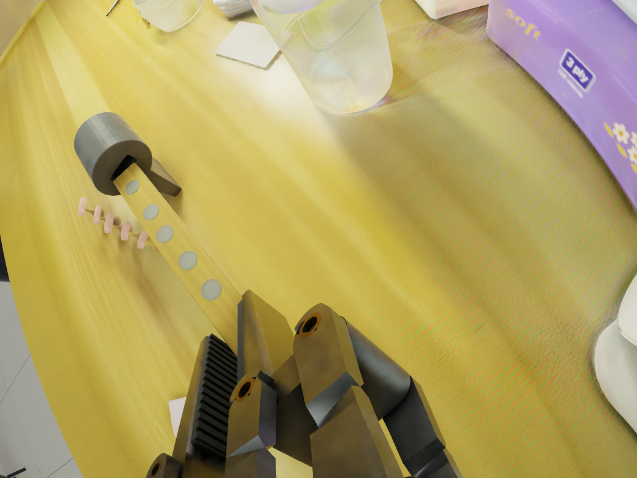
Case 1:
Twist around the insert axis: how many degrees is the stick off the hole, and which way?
16°, clockwise

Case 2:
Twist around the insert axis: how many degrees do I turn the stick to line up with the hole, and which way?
16°, counterclockwise

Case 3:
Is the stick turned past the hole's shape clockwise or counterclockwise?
clockwise

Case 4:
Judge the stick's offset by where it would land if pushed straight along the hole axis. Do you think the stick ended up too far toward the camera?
No

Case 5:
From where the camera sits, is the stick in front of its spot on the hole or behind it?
behind

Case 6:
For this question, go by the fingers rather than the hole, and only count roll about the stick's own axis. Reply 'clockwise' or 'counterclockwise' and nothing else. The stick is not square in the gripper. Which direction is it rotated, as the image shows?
clockwise

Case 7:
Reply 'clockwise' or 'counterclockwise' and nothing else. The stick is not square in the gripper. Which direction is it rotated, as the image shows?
clockwise

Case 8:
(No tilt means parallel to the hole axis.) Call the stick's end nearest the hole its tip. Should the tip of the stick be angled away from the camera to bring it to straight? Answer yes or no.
no
